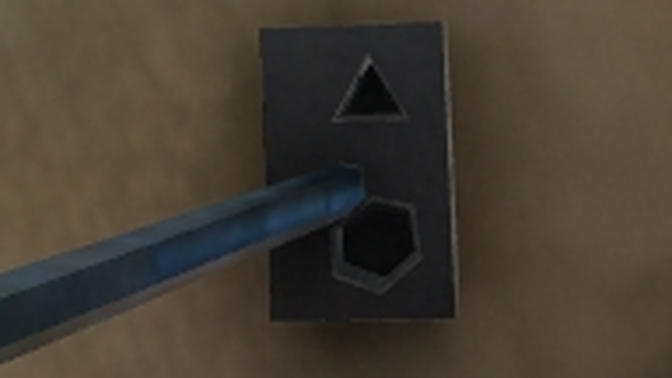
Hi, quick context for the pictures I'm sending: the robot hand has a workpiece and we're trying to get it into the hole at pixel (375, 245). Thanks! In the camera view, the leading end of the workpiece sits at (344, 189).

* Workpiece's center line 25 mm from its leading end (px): (282, 212)
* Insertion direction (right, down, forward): [0.14, 0.08, 0.99]
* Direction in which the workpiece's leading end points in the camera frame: [0.37, 0.04, 0.93]
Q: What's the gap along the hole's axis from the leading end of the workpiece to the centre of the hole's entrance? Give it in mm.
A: Can't tell exactly when looking along the axis: about 0 to 10 mm. A side view would settle it.
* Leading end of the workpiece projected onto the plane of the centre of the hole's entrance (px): (344, 189)
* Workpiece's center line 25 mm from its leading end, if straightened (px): (330, 205)
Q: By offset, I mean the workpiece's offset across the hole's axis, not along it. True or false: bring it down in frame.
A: True
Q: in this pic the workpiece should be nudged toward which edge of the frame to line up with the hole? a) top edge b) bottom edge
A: b
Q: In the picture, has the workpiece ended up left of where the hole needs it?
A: Yes
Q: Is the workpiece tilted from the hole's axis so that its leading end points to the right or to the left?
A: Right
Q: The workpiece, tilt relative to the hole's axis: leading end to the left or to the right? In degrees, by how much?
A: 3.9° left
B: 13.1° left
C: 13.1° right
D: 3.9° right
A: C
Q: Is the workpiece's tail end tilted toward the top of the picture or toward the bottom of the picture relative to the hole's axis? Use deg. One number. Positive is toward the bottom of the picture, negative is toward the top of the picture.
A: 2.2
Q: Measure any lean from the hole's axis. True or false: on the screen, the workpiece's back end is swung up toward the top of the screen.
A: False
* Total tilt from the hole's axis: 13.3°
